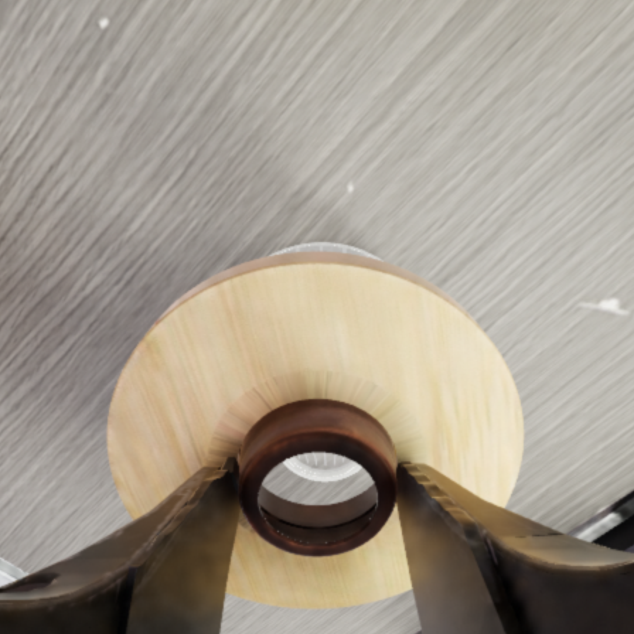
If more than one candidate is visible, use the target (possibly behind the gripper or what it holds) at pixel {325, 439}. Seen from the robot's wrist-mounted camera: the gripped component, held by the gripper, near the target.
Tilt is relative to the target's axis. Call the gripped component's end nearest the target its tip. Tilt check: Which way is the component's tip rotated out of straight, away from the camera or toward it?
The tip is rotated 2° toward the camera.
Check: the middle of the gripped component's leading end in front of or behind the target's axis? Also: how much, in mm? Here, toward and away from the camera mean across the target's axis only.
In front, 0.1 mm
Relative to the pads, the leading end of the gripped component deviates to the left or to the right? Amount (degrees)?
0 degrees
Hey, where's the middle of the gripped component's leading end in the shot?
[317, 446]
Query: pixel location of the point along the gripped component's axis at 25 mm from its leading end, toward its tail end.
[318, 496]
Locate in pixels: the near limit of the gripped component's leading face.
[311, 250]
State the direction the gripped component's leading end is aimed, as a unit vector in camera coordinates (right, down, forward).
[-0.03, -0.48, 0.88]
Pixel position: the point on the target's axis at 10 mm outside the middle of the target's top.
[326, 456]
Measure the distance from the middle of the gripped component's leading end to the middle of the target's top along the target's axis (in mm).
3.9 mm
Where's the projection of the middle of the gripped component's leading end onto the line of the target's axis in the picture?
[326, 446]
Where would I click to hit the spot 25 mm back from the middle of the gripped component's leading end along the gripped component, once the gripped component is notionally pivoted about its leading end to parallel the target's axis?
[318, 493]
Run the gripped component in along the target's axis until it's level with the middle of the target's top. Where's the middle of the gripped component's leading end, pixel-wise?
[317, 439]
